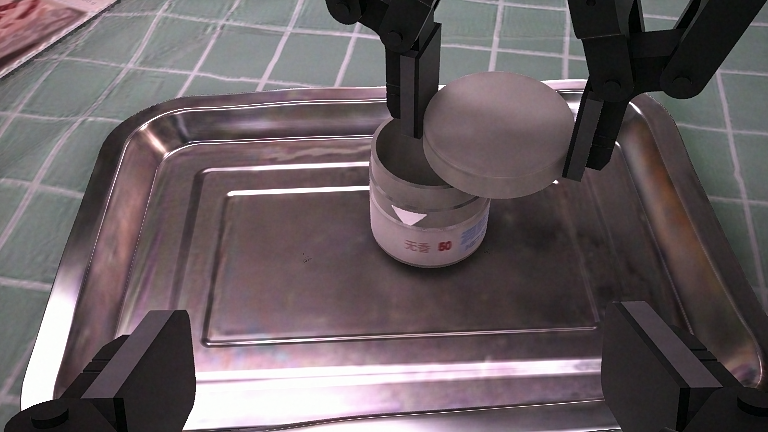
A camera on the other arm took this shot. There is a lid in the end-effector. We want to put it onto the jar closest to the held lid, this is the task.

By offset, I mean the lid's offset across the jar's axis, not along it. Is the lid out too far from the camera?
No
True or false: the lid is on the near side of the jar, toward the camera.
True
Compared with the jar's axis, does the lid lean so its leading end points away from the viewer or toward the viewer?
away
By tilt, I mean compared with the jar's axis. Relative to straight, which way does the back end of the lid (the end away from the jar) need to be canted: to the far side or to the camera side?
Far side
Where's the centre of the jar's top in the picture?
(432, 145)
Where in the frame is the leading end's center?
(496, 142)
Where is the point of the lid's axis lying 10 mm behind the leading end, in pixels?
(498, 123)
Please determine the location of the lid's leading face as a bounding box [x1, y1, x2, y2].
[423, 93, 570, 199]
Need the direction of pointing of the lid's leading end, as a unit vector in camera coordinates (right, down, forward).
[0.04, 0.61, 0.79]
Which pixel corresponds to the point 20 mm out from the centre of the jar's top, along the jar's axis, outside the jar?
(434, 103)
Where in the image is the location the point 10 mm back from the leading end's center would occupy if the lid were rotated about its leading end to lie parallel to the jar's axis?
(499, 121)
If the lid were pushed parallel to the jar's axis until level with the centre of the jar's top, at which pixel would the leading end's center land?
(494, 152)
